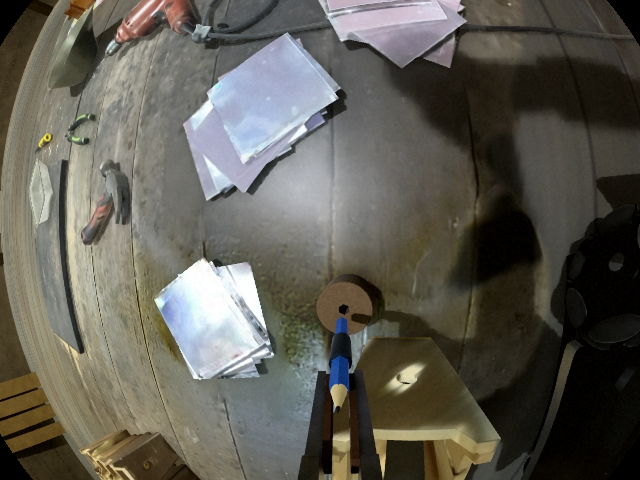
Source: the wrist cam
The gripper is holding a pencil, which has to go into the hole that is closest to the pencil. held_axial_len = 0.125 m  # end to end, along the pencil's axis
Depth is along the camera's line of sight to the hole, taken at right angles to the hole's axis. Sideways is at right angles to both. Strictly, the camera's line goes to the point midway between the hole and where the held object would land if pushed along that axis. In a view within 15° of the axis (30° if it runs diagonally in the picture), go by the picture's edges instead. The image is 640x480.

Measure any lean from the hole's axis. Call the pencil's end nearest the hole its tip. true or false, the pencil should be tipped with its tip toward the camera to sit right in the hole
true
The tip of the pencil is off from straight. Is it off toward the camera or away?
away
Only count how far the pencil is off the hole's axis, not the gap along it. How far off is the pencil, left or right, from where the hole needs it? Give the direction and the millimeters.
2.9 mm right
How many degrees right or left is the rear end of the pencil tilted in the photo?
5° right.
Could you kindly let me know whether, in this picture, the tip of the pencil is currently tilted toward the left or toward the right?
The tip is tilted toward the left.
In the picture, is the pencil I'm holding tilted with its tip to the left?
Yes
